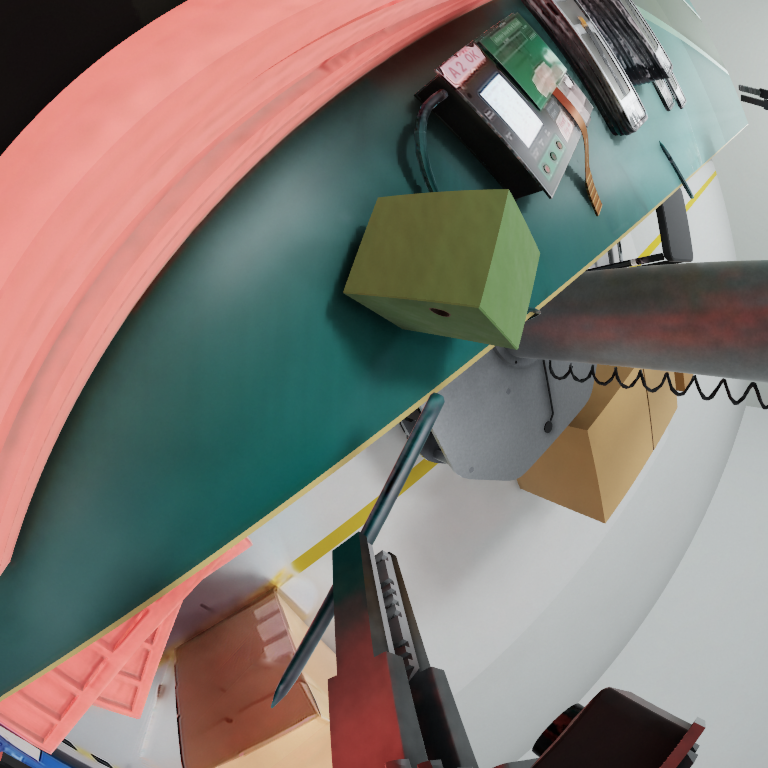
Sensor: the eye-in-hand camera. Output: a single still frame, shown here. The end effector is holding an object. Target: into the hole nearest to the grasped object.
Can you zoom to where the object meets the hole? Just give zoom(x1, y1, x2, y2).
zoom(370, 190, 640, 460)
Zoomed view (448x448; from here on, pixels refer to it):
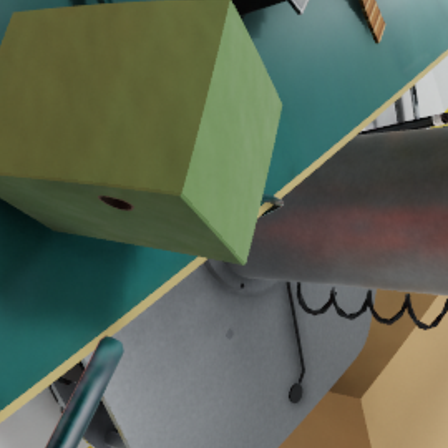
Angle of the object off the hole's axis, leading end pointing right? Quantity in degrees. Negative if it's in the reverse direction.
9
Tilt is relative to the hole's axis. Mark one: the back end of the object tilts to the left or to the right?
left
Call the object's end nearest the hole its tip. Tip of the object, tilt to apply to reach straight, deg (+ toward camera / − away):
8°
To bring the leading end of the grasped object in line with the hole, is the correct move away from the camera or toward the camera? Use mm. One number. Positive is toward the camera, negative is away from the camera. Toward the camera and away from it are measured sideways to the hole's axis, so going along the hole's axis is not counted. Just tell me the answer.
-2
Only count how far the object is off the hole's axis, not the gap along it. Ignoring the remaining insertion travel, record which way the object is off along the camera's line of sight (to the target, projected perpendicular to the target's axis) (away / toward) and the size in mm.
Toward, 2 mm
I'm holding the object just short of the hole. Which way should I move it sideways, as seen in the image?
Left.
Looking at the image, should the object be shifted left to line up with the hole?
Yes
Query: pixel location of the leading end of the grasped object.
(114, 340)
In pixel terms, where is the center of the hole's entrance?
(115, 203)
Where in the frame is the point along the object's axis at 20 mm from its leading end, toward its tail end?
(71, 429)
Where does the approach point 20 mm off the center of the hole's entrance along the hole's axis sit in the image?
(88, 292)
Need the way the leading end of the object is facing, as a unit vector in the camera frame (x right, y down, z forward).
[0.45, -0.88, 0.17]
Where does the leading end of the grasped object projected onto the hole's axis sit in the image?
(77, 329)
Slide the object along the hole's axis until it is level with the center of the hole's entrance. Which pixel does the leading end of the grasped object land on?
(153, 211)
